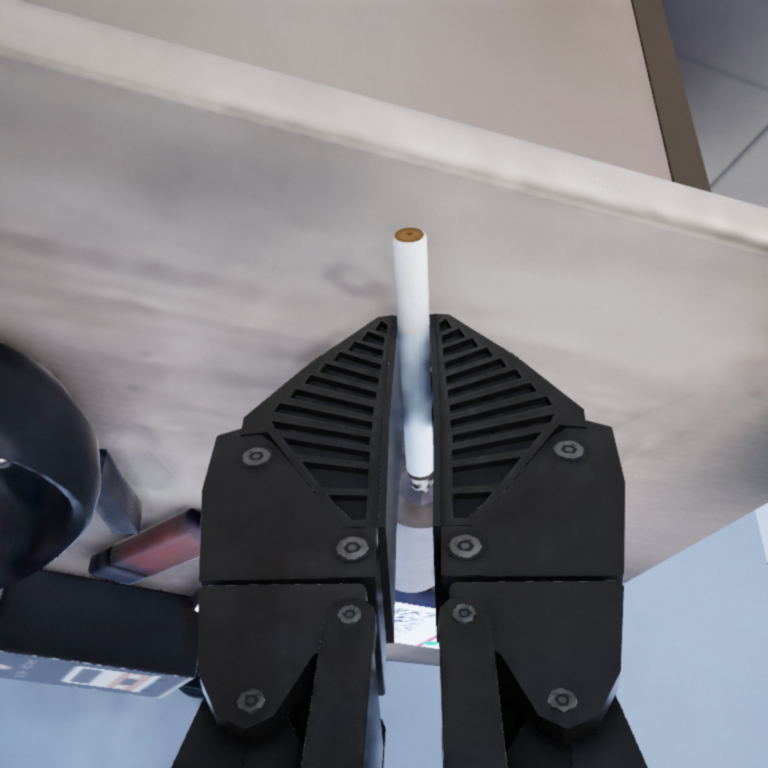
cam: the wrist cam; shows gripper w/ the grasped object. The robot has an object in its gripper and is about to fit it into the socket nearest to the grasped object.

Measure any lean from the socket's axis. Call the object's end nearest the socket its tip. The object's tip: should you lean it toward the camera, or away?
away
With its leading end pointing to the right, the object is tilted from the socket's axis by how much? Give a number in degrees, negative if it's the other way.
6.8
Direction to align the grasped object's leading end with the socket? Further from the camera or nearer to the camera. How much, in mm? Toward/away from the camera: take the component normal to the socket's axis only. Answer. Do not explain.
Further, 2.0 mm
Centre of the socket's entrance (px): (419, 484)
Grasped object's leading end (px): (421, 488)
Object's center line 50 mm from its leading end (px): (413, 320)
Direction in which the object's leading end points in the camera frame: [0.06, 0.77, 0.64]
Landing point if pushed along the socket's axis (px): (420, 492)
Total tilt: 18.3°
